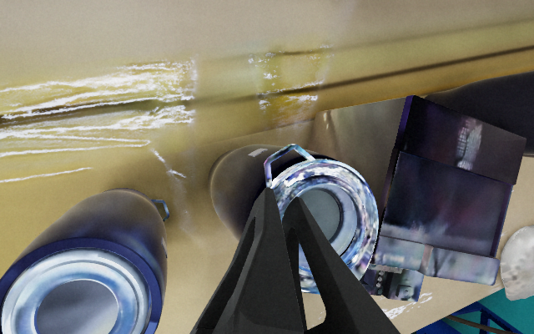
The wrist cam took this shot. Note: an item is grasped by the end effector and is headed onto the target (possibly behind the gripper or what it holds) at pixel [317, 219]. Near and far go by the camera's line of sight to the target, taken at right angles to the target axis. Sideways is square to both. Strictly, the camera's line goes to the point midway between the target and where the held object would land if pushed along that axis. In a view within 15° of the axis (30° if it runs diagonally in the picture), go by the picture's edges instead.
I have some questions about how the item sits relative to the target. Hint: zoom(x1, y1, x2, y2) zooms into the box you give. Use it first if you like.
zoom(210, 124, 420, 334)
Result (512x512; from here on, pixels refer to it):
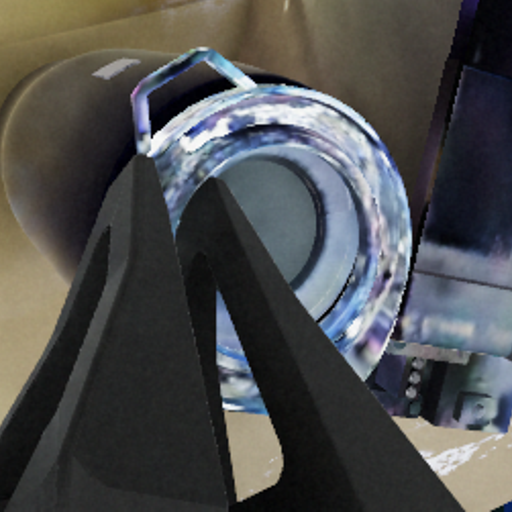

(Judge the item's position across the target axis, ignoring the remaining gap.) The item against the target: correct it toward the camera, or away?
away

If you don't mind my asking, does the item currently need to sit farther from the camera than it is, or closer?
farther

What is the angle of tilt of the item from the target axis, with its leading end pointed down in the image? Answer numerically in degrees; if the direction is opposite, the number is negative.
-1

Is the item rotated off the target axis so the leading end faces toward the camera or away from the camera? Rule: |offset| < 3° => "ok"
ok

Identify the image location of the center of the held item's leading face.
(254, 239)

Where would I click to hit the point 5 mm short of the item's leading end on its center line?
(265, 245)

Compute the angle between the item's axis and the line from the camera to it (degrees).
30°

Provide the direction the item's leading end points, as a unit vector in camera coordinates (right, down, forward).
[-0.30, -0.10, 0.95]

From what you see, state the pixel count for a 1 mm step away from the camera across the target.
3.8

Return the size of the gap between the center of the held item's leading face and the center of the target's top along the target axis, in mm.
8 mm

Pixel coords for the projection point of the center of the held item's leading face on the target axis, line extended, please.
(278, 241)

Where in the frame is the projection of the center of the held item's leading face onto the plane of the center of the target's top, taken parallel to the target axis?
(238, 230)

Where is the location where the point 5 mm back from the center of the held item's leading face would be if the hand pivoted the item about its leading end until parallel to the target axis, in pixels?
(265, 245)
